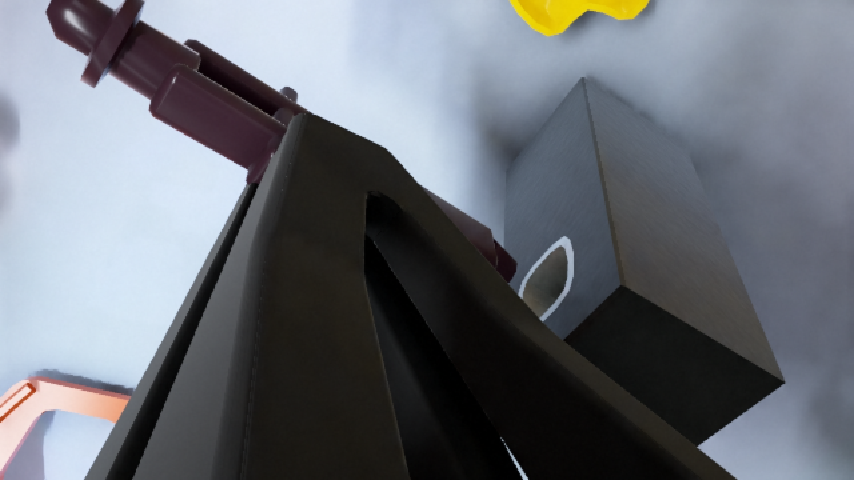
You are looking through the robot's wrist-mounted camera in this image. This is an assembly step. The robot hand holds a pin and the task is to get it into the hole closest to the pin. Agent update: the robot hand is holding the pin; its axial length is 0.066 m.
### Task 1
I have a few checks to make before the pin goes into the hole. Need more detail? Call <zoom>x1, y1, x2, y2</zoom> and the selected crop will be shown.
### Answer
<zoom>470, 220, 650, 400</zoom>
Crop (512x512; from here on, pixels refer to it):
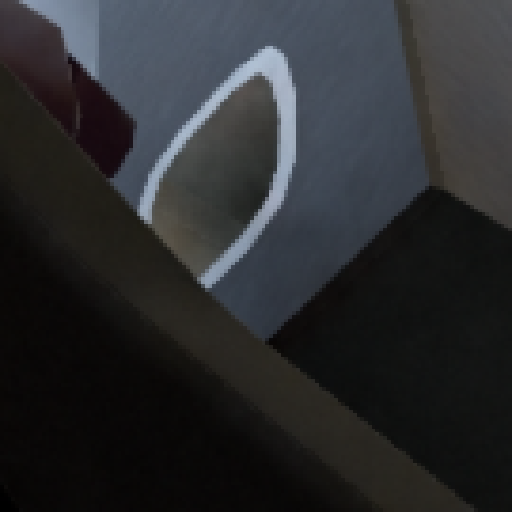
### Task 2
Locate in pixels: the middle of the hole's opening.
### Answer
[211, 186]
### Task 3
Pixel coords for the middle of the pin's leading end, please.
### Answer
[97, 154]
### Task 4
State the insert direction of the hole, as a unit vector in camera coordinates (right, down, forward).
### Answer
[0.85, 0.49, 0.22]
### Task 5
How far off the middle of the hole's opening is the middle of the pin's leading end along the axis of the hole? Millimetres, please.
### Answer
7.3 mm
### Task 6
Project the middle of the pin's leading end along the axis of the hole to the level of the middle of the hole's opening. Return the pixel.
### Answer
[212, 220]
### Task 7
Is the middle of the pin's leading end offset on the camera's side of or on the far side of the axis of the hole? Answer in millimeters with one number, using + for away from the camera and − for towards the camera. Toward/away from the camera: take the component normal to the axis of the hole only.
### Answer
-2.4
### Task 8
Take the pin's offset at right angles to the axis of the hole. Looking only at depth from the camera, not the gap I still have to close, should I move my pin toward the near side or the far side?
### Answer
Toward the far side.
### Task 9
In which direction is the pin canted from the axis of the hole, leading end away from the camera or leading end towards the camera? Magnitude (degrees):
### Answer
away, 13 degrees
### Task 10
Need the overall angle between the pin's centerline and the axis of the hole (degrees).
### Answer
14 degrees
